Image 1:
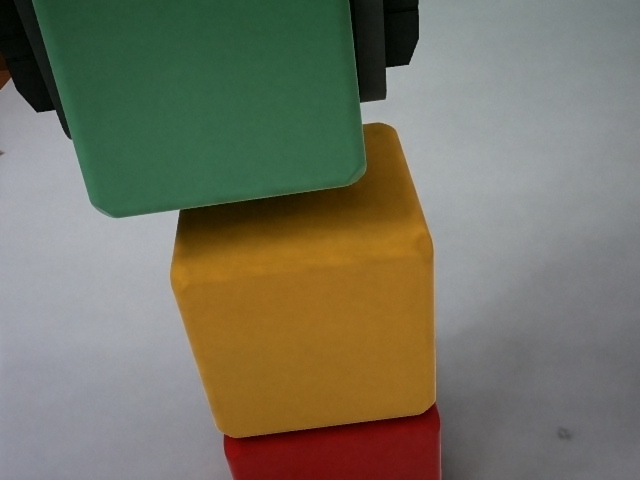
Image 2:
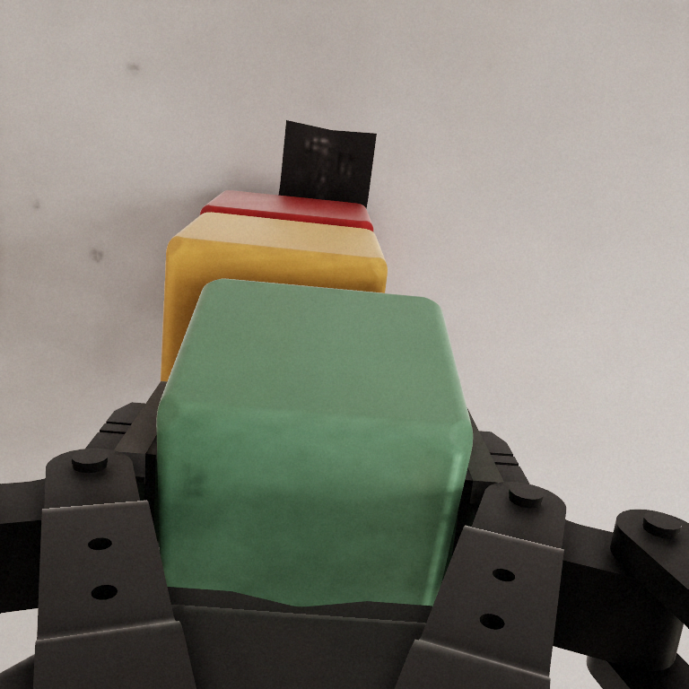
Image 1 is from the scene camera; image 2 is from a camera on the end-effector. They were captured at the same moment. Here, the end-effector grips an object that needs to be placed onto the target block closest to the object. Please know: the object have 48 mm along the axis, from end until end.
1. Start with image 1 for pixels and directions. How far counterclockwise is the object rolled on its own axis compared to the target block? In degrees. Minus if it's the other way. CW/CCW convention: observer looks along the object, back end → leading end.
+1
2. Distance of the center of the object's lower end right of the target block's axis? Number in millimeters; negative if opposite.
-10
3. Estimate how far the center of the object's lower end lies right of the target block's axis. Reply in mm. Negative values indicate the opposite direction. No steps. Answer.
-10
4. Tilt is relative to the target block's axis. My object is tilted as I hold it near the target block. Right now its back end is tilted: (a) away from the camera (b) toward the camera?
a
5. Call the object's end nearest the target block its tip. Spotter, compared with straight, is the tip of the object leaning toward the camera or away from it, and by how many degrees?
Toward the camera, 12°
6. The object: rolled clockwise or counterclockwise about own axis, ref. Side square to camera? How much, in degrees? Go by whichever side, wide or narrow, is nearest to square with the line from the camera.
6° clockwise
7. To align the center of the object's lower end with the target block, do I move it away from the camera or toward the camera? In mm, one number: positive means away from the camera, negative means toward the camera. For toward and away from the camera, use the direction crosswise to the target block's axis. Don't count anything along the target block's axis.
-5
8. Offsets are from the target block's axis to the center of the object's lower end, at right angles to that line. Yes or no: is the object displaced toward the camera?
No
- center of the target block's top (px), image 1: (294, 186)
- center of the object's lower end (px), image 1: (238, 162)
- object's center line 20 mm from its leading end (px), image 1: (219, 62)
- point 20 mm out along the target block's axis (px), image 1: (280, 95)
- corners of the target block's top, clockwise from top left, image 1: (188, 143), (392, 116), (433, 241), (166, 276)
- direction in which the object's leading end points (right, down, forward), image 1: [0.13, 0.90, 0.42]
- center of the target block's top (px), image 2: (269, 356)
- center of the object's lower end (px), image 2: (314, 384)
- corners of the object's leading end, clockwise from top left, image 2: (206, 273), (440, 295), (407, 479), (203, 463)
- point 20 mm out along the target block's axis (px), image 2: (261, 387)
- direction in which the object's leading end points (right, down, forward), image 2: [0.00, -0.49, 0.87]
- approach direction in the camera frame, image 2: [-0.02, -0.29, 0.96]
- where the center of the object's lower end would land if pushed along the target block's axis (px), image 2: (315, 376)
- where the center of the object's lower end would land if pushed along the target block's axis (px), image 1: (242, 183)
